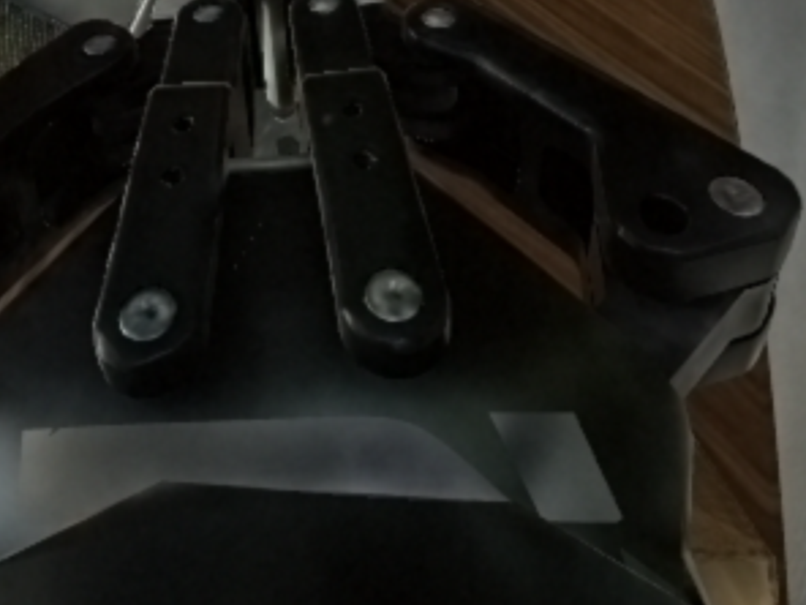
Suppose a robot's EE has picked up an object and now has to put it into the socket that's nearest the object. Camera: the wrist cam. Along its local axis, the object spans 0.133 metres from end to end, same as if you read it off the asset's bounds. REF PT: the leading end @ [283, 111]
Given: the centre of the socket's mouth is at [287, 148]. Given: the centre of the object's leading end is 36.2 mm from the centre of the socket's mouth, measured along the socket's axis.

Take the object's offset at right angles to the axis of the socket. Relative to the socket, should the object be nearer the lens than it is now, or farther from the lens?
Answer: Farther
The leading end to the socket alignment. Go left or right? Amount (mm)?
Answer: Left, 0.1 mm
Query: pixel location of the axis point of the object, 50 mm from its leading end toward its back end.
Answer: [276, 30]
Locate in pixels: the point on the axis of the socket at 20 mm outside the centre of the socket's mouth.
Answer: [284, 124]
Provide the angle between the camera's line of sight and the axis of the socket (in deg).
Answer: 21 degrees
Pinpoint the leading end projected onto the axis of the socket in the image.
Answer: [282, 102]
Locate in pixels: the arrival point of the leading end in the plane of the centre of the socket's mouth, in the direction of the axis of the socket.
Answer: [288, 157]
